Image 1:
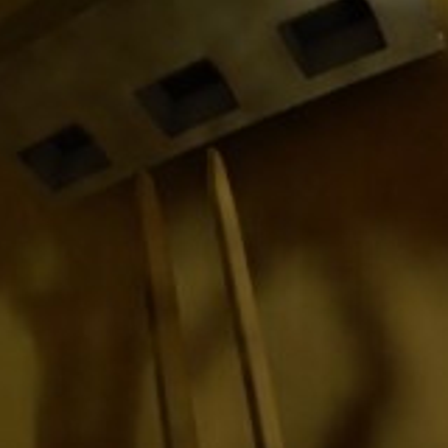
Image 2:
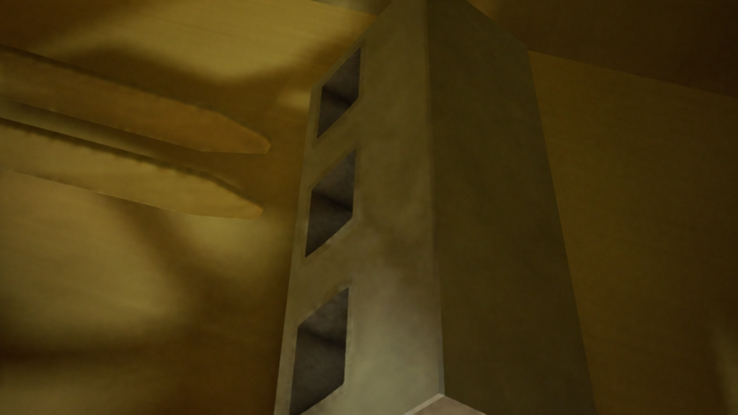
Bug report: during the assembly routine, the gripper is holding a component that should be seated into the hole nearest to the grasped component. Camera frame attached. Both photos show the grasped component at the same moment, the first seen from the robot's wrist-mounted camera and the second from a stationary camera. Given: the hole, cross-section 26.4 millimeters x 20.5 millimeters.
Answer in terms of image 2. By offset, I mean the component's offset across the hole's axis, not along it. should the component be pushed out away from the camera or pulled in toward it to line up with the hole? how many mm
pulled in toward the camera, 12.9 mm
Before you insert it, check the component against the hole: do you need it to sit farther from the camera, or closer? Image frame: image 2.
Closer
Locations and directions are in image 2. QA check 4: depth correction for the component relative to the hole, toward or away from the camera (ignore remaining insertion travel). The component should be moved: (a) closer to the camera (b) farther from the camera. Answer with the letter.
a
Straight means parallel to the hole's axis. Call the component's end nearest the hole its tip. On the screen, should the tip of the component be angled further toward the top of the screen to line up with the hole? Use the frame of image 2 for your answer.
No
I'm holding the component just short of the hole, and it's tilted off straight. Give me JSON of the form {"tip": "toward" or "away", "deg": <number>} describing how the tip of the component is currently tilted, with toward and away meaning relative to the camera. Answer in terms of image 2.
{"tip": "toward", "deg": 7}
